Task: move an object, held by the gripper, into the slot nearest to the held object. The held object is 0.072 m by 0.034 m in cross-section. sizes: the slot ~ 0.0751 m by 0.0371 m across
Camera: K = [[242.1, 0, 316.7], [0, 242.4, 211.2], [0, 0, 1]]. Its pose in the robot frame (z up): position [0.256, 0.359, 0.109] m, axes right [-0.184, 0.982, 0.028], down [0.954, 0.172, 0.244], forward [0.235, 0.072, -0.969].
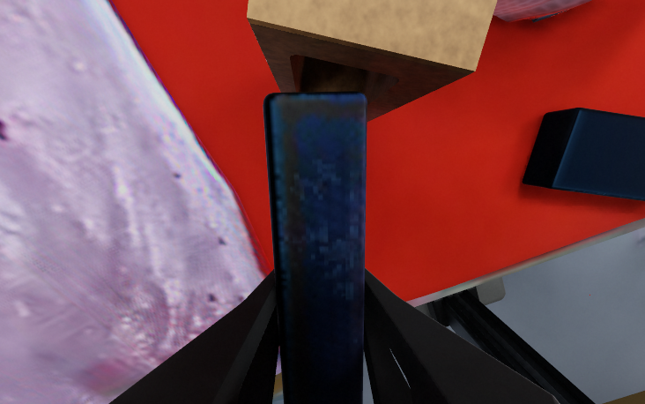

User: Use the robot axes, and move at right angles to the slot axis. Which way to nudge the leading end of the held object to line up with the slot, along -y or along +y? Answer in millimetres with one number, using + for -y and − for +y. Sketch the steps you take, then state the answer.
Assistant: Move right ≈ 8.3 mm, along [0.00, 1.00, 0.02]
Move to the far side ≈ 5.7 mm, along [0.00, 0.02, -1.00]
y: 8.3 × 1.0 + 5.7 × 0.02 = 8.4 mm
Answer: -8.4
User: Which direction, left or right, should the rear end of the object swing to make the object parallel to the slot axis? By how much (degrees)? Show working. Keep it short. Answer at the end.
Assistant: Leading end at (312, 111)
50 mm back along its center line: (315, 218)
If it were straight, that would be at (294, 216)
The difference has a component of 21.3 px right
At about 2.02 px/mm, that's 21.3 / 2.02 = 10.5 mm
Its rear end leans asin(10.5 / 50) = 12° that way, so its leading end points left
Answer: Left, 12 deg
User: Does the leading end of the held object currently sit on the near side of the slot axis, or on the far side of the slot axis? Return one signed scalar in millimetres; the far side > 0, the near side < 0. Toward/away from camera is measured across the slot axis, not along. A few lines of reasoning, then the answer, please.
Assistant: Leading end at (312, 111), slot at (334, 93)
Gap along the axis ≈ 10.4 mm
Pushed straight in, it lands at (316, 86)
Its miss has a component of 3.2 px to the near side
Scale that way ≈ 0.56 px/mm
Offset = 3.2 / 0.56 = 5.7 mm
Answer: -5.7
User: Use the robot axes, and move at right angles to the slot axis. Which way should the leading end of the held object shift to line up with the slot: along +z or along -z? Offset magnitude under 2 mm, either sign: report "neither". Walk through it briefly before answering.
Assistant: Move right ≈ 8.3 mm, along [0.00, 1.00, 0.02]
Move to the far side ≈ 5.7 mm, along [0.00, 0.02, -1.00]
z: 8.3 × 0.02 + 5.7 × -1.0 = -5.5 mm
Answer: -z
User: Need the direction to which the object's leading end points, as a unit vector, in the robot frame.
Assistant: [-0.98, -0.21, -0.03]
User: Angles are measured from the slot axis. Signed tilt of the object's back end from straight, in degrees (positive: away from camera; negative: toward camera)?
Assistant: -2°
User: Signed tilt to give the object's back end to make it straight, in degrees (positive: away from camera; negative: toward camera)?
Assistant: +2°
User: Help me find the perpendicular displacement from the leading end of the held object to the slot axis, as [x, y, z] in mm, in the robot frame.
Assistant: [0.0, 8.4, -5.6]
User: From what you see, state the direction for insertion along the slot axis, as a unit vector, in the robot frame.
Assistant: [-1.00, 0.00, 0.00]
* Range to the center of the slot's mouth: 12.6 cm
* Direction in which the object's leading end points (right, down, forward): [-0.03, -0.98, -0.21]
